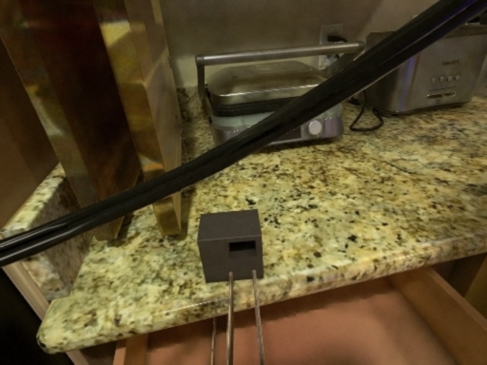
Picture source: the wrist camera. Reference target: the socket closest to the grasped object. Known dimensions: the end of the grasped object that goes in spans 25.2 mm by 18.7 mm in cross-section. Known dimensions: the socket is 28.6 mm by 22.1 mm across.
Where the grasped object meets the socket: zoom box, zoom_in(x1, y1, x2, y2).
zoom_in(150, 175, 340, 365)
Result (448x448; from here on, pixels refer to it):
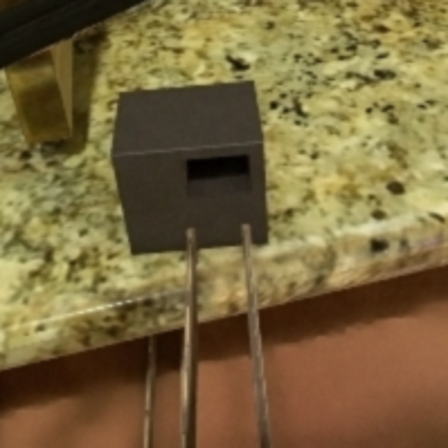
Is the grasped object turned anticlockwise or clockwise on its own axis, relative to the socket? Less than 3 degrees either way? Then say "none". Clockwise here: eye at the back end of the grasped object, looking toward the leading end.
none
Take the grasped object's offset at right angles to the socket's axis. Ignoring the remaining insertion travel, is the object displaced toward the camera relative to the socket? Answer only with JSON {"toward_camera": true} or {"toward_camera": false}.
{"toward_camera": false}
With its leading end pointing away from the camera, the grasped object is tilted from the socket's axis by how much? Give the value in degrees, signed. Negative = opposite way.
14
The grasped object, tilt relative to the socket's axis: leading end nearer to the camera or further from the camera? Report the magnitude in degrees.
Further, 14 degrees
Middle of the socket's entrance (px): [217, 176]
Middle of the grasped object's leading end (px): [219, 243]
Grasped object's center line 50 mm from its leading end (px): [222, 339]
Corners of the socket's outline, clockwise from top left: [182, 160], [249, 154], [251, 191], [187, 197]
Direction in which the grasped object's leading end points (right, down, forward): [-0.02, -0.29, 0.96]
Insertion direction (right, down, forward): [-0.05, -0.51, 0.86]
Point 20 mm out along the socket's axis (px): [220, 211]
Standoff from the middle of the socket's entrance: 31.0 mm
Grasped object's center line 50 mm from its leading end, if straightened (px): [227, 365]
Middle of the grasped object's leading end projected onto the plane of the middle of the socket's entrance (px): [215, 186]
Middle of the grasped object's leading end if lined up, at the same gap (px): [221, 232]
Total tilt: 14 degrees
